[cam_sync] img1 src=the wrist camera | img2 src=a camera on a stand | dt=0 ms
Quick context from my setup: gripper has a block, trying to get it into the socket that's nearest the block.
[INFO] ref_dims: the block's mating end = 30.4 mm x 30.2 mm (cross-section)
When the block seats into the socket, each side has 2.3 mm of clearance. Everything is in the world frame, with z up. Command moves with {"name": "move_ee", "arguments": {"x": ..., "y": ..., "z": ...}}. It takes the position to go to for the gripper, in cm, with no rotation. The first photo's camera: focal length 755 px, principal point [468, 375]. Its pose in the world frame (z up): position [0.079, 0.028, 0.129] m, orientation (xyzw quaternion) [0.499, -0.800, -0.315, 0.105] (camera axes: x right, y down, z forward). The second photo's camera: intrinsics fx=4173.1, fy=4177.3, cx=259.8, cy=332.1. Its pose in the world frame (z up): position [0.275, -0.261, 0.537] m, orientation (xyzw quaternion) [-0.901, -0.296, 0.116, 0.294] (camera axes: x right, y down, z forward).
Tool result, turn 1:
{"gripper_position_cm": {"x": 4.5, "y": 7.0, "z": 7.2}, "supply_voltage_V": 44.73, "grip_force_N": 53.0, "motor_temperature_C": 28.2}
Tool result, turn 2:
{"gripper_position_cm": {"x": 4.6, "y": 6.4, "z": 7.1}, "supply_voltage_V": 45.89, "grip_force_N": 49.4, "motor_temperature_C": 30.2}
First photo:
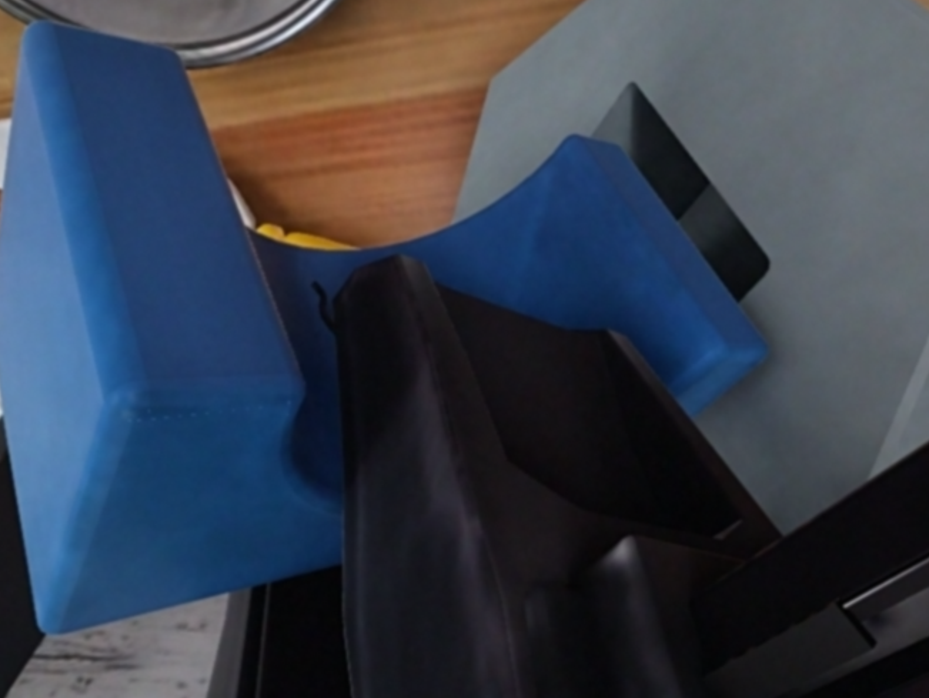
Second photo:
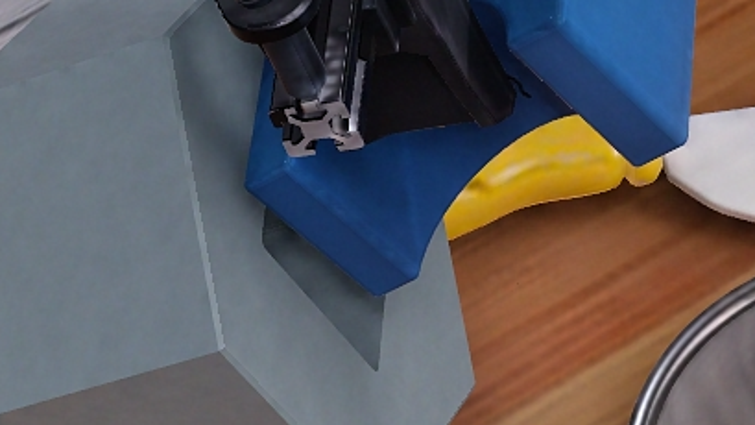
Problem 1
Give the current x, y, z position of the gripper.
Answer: {"x": 4.6, "y": 6.4, "z": 7.1}
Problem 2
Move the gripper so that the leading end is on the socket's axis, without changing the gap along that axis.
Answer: {"name": "move_ee", "arguments": {"x": 5.0, "y": 6.5, "z": 6.3}}
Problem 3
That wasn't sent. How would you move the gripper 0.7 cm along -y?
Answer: {"name": "move_ee", "arguments": {"x": 4.6, "y": 5.7, "z": 7.1}}
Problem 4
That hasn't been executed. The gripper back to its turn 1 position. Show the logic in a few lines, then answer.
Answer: Now at {"x": 4.6, "y": 6.4, "z": 7.1}
Move by {"x": -0.1, "y": 0.6, "z": 0.1}
x: 4.6 - 0.1 = 4.5
y: 6.4 + 0.6 = 7.0
z: 7.1 + 0.1 = 7.2
Final answer: {"name": "move_ee", "arguments": {"x": 4.5, "y": 7.0, "z": 7.2}}
